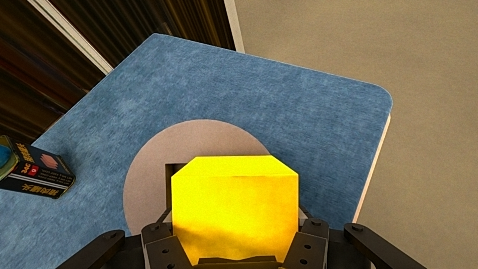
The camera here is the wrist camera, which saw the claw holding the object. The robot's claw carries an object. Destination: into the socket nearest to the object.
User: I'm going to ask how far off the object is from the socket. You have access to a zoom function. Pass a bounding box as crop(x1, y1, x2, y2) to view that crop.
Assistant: crop(130, 39, 360, 269)
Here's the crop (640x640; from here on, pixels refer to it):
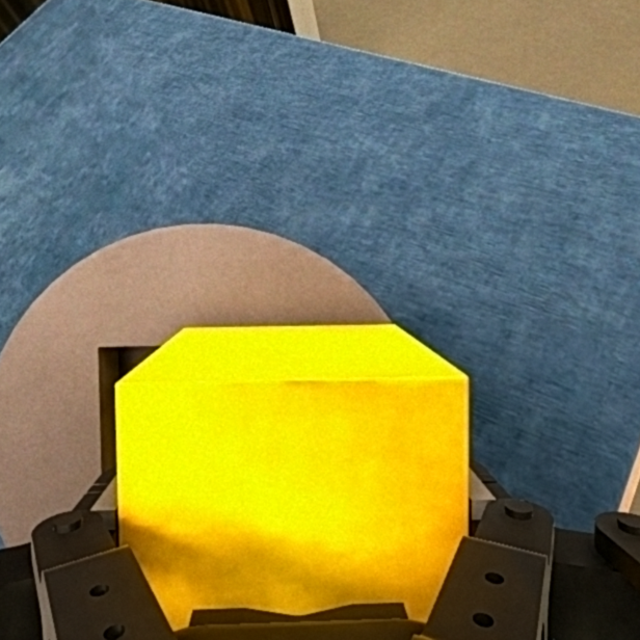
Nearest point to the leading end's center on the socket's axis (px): (204, 451)
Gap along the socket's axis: 2.2 mm
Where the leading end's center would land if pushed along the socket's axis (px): (291, 428)
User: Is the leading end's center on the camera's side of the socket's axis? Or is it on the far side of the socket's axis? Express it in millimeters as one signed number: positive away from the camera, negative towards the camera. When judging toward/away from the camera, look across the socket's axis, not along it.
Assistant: -14.4
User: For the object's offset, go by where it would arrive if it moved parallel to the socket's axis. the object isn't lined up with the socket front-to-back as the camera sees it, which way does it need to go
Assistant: back, away from the camera
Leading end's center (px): (291, 430)
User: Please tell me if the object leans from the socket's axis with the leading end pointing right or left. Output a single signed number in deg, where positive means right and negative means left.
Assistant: -2
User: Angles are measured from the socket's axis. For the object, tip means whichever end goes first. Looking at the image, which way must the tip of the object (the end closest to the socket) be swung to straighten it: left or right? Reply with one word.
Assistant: right
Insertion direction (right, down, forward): [-0.01, -0.03, 1.00]
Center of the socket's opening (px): (205, 449)
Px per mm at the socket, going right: 3.0
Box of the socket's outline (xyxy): [97, 343, 312, 554]
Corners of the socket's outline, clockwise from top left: (97, 346), (309, 343), (312, 550), (103, 554)
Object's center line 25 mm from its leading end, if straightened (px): (290, 461)
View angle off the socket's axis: 23 degrees
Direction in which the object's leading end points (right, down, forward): [-0.03, -0.04, 1.00]
